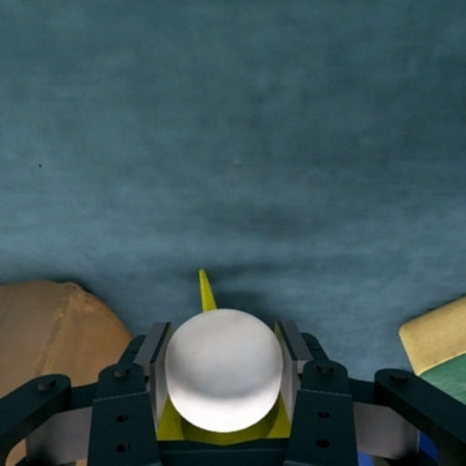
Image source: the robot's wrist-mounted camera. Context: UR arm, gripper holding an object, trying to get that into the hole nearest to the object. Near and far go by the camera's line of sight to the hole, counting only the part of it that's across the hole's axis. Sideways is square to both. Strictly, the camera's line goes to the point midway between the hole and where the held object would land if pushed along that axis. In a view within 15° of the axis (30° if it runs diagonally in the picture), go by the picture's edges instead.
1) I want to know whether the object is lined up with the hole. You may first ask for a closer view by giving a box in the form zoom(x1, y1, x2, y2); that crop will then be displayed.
zoom(90, 206, 350, 466)
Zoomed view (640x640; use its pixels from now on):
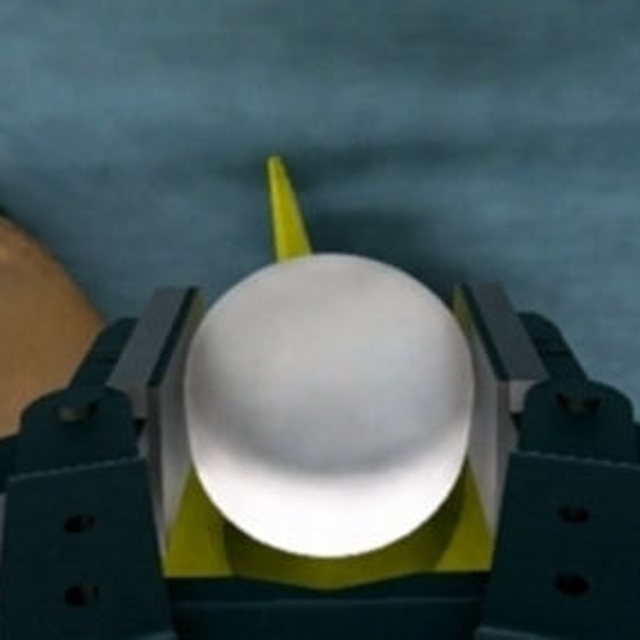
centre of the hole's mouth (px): (333, 478)
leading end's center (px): (329, 416)
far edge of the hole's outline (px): (283, 376)
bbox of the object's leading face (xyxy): [190, 304, 467, 557]
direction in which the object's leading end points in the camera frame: [-0.02, 0.78, 0.62]
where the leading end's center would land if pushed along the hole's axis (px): (351, 463)
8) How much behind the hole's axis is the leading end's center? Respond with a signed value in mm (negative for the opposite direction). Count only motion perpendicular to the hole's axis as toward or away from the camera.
+1
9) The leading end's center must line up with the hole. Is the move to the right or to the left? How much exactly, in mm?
left, 4 mm
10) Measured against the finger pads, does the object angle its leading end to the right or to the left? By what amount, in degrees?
left, 1°
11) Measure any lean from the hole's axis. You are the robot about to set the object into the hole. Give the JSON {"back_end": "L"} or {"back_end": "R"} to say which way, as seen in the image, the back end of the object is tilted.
{"back_end": "R"}
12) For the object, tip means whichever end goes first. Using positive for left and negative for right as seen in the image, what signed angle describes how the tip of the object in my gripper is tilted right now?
14°
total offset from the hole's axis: 4 mm
